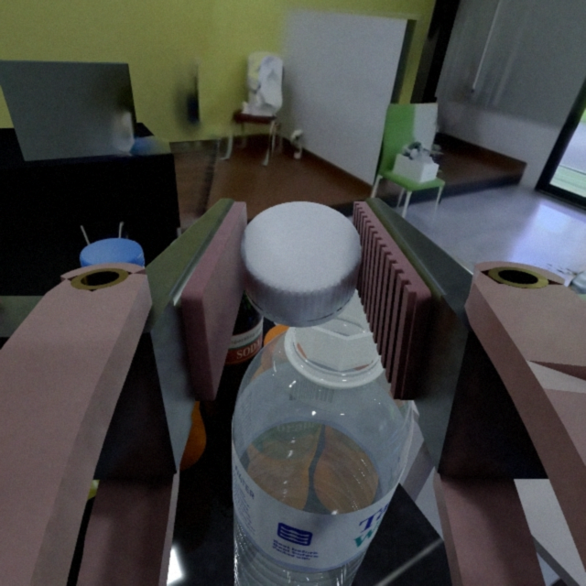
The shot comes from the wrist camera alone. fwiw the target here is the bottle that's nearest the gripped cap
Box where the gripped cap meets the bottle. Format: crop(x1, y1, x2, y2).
crop(230, 140, 500, 410)
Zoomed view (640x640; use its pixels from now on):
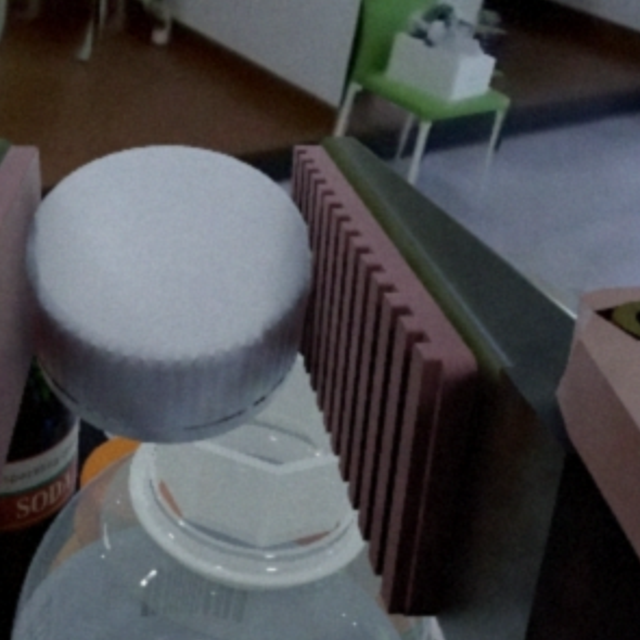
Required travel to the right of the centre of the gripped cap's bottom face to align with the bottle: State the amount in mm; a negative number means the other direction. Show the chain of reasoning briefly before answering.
Leading end at (166, 329), bottle at (268, 402)
Gap along the axis ≈ 8.1 mm
Pushed straight on, it lands at (160, 385)
Its miss has a component of 109.5 px to the left
Scale that way ≈ 8.41 px/mm
Offset = 109.5 / 8.41 = 13.0 mm
Answer: +13.0
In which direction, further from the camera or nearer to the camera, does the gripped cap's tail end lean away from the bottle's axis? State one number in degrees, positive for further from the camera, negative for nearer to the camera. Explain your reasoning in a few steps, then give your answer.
If it were straight, the gripped cap would be seen about 56° from end-on
It's seen about 37° from end-on
Its tail end leans 56 - 37 = 19° nearer to the camera, so its leading end points further from the camera
Answer: -19
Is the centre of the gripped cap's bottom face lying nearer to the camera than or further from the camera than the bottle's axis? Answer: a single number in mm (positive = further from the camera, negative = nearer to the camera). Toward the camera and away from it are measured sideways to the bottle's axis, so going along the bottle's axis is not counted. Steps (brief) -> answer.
Leading end at (166, 329), bottle at (268, 402)
Gap along the axis ≈ 8.1 mm
Pushed straight on, it lands at (160, 385)
Its miss has a component of 0.1 px further from the camera
Scale that way ≈ 5.09 px/mm
Offset = 0.1 / 5.09 = 0.0 mm
Answer: 0.0
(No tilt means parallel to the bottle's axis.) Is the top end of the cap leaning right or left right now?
Left
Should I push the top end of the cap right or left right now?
Right
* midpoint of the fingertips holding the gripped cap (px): (165, 230)
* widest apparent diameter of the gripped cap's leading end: 265 px
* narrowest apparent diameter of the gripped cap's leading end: 212 px
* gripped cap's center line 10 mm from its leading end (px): (167, 272)
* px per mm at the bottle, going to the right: 8.5
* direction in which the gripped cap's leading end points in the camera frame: [0.01, 0.57, 0.82]
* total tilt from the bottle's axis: 20°
